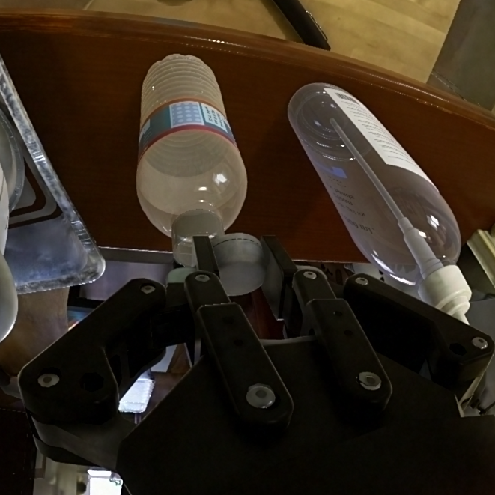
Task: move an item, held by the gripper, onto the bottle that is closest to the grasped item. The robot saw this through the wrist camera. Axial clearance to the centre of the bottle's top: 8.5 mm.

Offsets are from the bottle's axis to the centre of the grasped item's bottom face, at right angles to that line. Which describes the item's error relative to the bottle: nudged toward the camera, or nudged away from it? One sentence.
It's nudged toward the camera.
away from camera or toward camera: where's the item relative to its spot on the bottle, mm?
toward camera, 4.9 mm
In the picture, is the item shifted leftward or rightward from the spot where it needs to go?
It's shifted rightward.
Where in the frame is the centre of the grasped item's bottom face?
(232, 252)
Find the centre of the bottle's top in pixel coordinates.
(200, 251)
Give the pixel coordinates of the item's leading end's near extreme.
(230, 232)
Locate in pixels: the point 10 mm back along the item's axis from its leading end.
(236, 270)
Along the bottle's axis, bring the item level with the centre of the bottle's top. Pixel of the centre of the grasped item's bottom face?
(230, 239)
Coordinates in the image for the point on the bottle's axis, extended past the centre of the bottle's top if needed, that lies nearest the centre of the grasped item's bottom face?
(201, 264)
